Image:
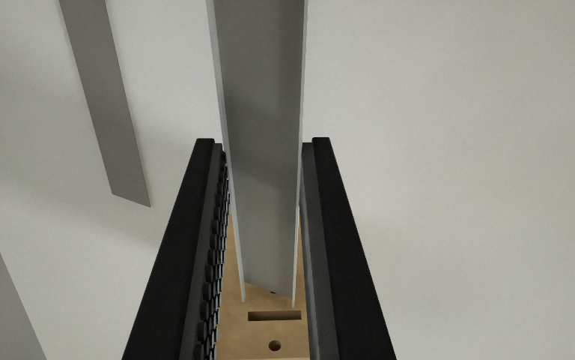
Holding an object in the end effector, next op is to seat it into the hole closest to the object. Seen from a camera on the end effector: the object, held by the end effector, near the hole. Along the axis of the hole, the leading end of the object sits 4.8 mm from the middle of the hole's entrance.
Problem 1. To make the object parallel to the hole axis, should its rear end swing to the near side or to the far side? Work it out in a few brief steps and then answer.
If it were straight, the object would be seen about 43° from end-on
It's seen about 29° from end-on
Its rear end leans 43 - 29 = 14° to the near side, so its leading end points to the far side
Answer: far side
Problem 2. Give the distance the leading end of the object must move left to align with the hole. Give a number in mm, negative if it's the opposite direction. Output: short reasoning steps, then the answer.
Leading end at [268, 300], hole at [274, 315]
Gap along the axis ≈ 4.8 mm
Pushed straight in, it lands at [269, 309]
Its miss has a component of 5.3 px left
Scale that way ≈ 2.64 px/mm
Offset = 5.3 / 2.64 = 2.0 mm
Answer: -2.0
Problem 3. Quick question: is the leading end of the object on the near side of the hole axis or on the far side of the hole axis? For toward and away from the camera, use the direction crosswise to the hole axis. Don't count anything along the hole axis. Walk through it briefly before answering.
Leading end at [268, 300], hole at [274, 315]
Gap along the axis ≈ 4.8 mm
Pushed straight in, it lands at [269, 309]
Its miss has a component of 6.6 px to the far side
Scale that way ≈ 2.08 px/mm
Offset = 6.6 / 2.08 = 3.2 mm
Answer: far side
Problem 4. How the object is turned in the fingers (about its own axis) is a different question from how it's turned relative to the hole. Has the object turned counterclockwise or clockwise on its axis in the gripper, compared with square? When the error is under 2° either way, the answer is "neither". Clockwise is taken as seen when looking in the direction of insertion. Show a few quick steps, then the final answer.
Across its leading end, its midline runs from [243, 297] to [294, 303]
Square in the fingers, that would run from [242, 301] to [294, 300]
So it's rolled about 8° clockwise
Answer: clockwise
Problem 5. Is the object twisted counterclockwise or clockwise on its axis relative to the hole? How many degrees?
8° clockwise
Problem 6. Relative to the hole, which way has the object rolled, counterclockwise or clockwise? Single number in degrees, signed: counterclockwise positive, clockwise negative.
-8
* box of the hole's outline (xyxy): [247, 310, 301, 321]
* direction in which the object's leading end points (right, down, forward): [-0.01, 0.69, 0.72]
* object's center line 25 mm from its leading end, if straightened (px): [266, 249]
